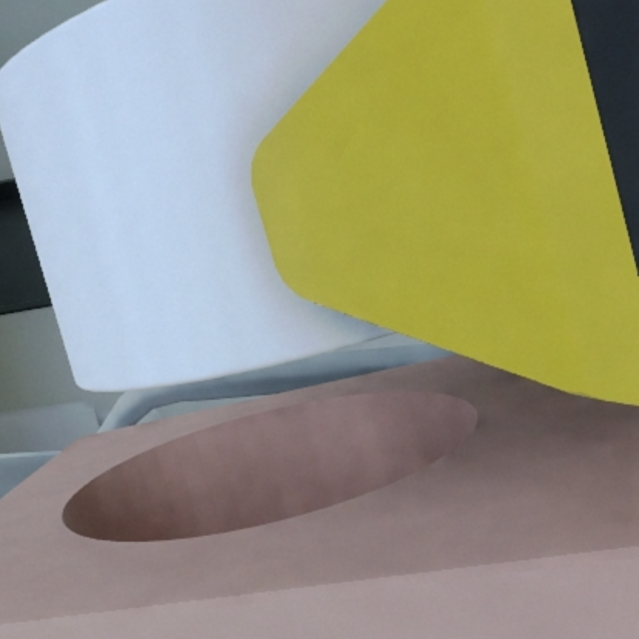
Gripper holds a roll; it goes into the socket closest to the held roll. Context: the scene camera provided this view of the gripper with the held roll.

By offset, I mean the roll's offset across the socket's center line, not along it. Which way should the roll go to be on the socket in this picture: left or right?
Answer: left
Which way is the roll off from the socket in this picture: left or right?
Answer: right
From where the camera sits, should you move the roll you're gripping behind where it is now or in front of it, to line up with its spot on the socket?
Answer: Behind
